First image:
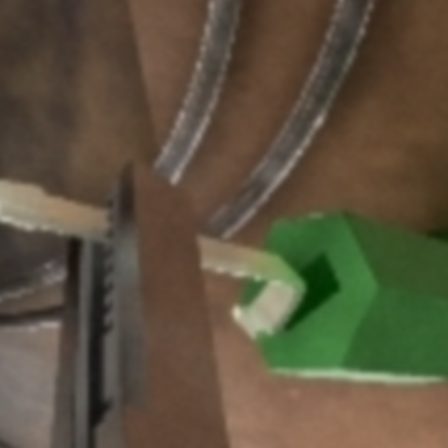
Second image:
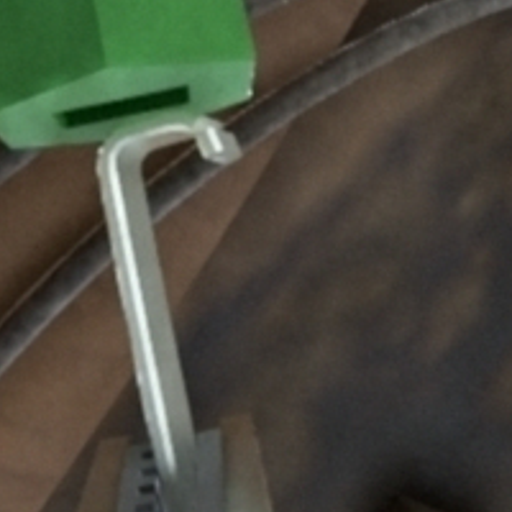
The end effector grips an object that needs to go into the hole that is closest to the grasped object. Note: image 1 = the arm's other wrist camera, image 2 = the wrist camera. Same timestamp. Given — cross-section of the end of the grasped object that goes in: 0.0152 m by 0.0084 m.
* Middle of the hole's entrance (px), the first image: x=304, y=292
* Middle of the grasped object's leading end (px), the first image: x=282, y=300
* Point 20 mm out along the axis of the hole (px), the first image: x=235, y=278
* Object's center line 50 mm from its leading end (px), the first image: x=81, y=257
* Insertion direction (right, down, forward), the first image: [0.70, 0.25, 0.67]
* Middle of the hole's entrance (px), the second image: x=123, y=108
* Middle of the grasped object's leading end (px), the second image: x=161, y=120
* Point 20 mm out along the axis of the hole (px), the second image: x=157, y=275
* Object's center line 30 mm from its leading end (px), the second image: x=213, y=373
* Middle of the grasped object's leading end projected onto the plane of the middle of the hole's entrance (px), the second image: x=157, y=102
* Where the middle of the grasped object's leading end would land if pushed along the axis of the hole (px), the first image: x=290, y=301
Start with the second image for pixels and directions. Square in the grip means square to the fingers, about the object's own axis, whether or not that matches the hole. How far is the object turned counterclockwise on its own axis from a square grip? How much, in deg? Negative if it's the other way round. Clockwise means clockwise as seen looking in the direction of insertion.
16
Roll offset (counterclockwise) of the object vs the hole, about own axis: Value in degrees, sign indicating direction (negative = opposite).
20
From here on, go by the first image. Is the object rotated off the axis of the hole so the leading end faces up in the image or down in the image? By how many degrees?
Down, 1 deg
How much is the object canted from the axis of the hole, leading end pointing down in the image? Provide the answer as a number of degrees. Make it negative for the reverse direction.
1
